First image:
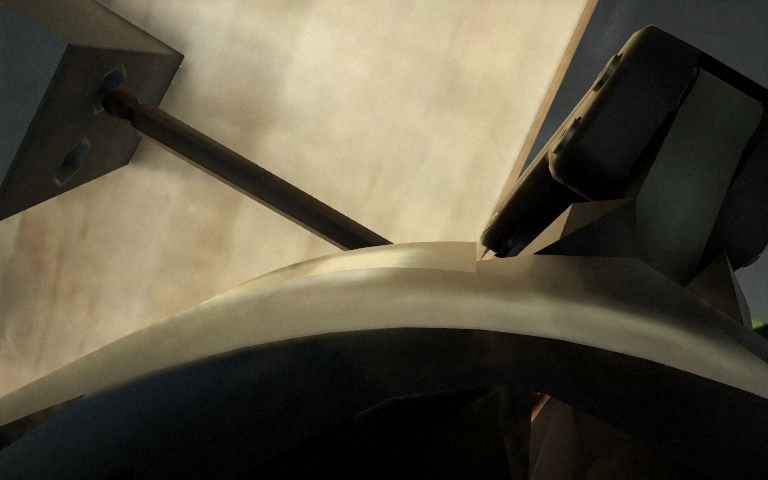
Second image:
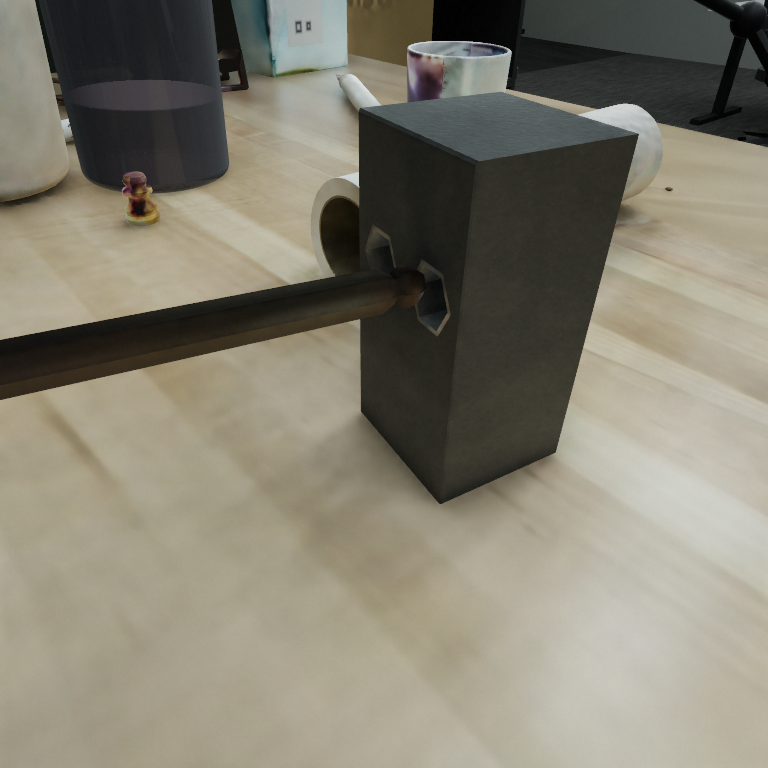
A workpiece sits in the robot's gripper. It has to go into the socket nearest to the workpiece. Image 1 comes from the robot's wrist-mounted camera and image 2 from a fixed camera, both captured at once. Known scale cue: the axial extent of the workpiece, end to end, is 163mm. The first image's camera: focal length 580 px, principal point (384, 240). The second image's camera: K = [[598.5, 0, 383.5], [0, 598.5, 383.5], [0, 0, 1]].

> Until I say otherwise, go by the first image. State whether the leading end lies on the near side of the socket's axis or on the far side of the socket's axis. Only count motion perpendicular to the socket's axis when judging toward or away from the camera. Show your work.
The first image: leading end at (108, 98), socket at (109, 88)
The second image: leading end at (419, 283), socket at (429, 298)
Let g be the gap along the axis, d the offset away from the first image's camera, and s the offset downward in the first image
s ≈ 2.4 mm
In the first image it looks 1.0 mm out along the axis: 0.96 g + 0.28 d = 1.0
In the second image it looks -4.0 mm across the axis (down is positive): 0.68 d - 0.73 s = -4.0
Solving: g = 2.0 mm, d = -3.3 mm
Answer: near side
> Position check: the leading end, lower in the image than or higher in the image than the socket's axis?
lower
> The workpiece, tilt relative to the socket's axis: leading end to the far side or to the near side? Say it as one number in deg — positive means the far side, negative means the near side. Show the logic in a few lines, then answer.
If it were straight, the workpiece would be seen about 74° from end-on
It's seen about 70° from end-on
Its back end leans 74 - 70 = 4° to the near side, so its leading end points to the far side
Answer: 4
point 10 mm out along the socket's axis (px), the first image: (143, 108)
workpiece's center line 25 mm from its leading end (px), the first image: (192, 147)
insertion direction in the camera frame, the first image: [-0.84, -0.49, -0.21]
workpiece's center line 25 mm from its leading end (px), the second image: (322, 303)
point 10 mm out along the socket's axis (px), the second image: (393, 308)
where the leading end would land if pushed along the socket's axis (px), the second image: (426, 281)
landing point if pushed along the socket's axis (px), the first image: (101, 94)
